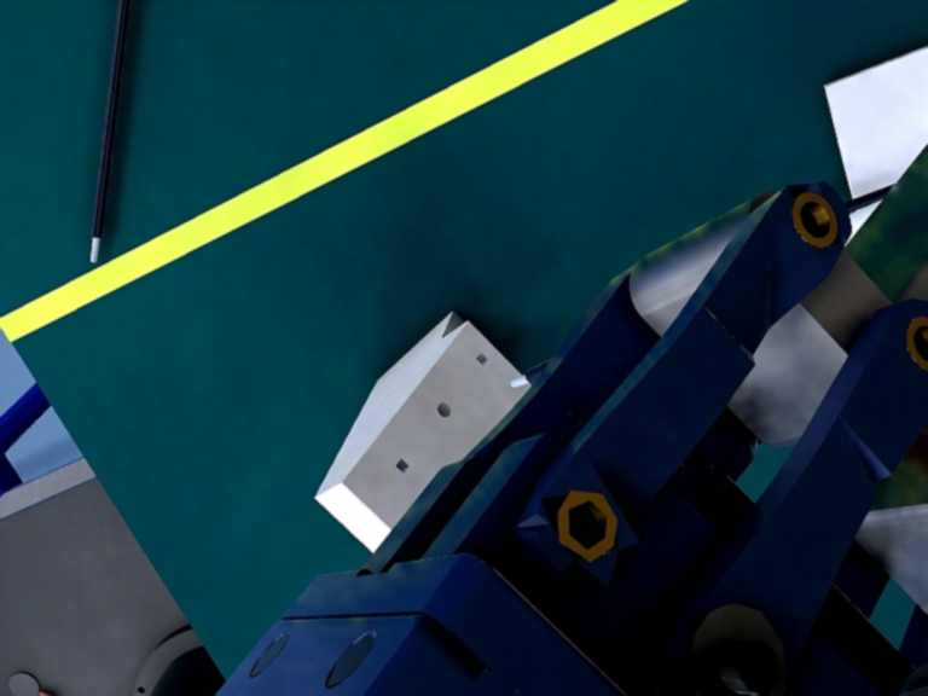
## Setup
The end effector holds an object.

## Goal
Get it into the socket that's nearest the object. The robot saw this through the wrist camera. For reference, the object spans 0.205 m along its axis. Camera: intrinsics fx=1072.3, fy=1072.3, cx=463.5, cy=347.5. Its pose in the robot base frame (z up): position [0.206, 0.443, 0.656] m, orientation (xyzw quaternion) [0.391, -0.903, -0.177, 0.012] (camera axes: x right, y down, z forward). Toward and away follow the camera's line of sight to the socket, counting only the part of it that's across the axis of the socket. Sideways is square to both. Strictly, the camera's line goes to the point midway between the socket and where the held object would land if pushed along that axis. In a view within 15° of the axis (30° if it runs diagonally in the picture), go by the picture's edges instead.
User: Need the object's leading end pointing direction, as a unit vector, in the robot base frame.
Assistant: [0.00, 0.72, -0.69]

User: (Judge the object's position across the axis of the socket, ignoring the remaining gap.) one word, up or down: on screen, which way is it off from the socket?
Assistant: down

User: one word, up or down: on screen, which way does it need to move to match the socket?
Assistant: up

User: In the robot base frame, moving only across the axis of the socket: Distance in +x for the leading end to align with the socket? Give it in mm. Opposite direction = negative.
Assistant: +1.7

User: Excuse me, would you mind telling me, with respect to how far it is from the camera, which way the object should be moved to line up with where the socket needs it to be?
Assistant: Farther from the camera

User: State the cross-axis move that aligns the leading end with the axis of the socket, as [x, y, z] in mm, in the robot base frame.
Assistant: [1.7, -3.7, -5.7]

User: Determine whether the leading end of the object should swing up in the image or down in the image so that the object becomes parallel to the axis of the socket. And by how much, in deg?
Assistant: down, 3°

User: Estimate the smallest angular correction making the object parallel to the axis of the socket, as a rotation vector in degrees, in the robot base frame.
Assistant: [11, 0, 0]

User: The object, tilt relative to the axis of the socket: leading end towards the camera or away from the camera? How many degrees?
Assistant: away, 10°

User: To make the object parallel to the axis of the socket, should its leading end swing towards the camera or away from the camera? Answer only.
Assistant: towards

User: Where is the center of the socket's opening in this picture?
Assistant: (444, 410)

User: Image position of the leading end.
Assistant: (514, 383)

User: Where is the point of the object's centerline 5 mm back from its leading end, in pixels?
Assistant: (522, 380)

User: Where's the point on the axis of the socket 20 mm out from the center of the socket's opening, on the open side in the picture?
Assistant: (478, 389)

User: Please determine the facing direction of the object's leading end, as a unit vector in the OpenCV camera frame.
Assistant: [-0.43, 0.23, 0.87]

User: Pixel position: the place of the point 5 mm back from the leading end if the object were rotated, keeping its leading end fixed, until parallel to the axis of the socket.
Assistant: (524, 377)

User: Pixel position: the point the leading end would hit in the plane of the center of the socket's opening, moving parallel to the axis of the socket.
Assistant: (437, 428)
